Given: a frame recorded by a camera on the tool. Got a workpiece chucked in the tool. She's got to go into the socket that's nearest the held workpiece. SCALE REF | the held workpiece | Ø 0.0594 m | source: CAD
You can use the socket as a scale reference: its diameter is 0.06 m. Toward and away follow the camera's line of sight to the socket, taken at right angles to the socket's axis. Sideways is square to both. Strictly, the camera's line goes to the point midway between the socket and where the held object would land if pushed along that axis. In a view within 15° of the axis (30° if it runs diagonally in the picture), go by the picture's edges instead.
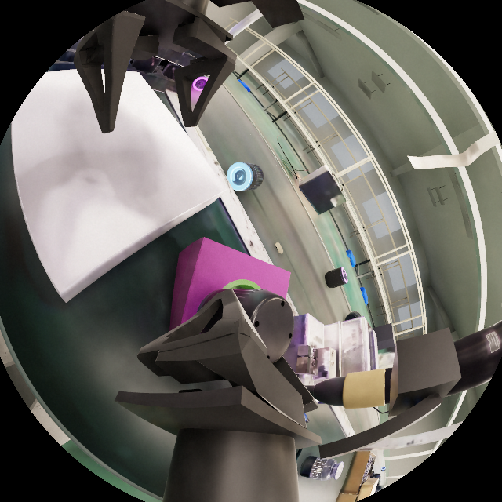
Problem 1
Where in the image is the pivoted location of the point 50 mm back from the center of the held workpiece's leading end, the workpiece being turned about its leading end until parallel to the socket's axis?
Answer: [253, 332]
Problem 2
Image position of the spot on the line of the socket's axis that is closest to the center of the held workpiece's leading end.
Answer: [247, 313]
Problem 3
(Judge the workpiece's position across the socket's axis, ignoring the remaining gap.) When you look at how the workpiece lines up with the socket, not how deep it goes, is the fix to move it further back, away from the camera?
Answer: Yes
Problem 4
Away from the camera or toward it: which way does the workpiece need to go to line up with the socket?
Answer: away
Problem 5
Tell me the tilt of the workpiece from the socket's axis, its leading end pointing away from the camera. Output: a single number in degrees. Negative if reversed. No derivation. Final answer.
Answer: -7
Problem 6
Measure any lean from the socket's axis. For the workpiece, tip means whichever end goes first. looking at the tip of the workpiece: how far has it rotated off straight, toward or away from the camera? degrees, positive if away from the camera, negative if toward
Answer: -7°
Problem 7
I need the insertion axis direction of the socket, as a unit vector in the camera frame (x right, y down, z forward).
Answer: [-0.58, 0.10, 0.81]
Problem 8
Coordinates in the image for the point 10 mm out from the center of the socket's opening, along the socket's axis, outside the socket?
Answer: [247, 313]
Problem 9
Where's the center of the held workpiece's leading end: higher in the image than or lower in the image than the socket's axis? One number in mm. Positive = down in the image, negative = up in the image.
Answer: 13.4
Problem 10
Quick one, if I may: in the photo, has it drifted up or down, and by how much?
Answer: Down, 13.4 mm
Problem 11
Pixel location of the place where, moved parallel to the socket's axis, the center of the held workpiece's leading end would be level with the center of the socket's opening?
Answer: [217, 316]
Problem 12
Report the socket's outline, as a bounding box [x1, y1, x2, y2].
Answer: [216, 284, 264, 339]
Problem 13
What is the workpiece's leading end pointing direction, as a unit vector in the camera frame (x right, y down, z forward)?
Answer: [-0.70, 0.13, 0.71]
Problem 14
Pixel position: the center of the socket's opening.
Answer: [242, 312]
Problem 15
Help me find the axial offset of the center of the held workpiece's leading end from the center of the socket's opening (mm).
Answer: 9.3 mm
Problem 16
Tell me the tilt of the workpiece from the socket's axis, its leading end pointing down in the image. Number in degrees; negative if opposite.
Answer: 5
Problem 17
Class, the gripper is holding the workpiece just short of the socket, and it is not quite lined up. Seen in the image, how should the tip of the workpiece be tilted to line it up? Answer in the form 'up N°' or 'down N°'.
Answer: up 5°
